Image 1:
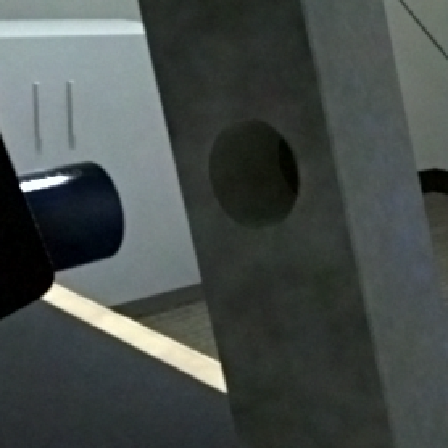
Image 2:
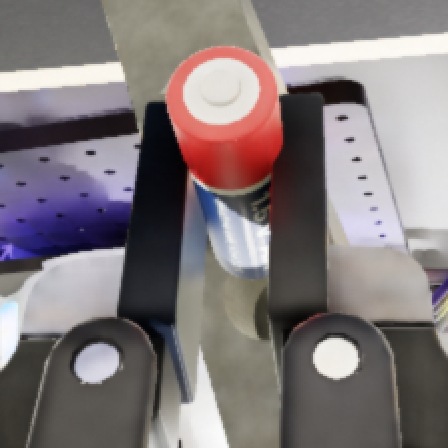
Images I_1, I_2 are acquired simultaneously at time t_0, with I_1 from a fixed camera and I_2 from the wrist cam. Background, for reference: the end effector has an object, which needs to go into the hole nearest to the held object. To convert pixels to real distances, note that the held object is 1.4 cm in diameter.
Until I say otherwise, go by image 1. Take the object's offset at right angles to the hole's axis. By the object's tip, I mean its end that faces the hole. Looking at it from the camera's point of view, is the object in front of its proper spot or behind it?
behind
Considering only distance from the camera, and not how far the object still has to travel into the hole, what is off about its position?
It is too far from the camera
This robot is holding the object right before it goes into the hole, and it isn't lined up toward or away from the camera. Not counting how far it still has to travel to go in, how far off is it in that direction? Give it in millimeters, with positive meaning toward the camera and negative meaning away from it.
-6.3 mm
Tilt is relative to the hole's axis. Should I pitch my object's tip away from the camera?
Yes.
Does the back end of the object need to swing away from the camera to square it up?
No
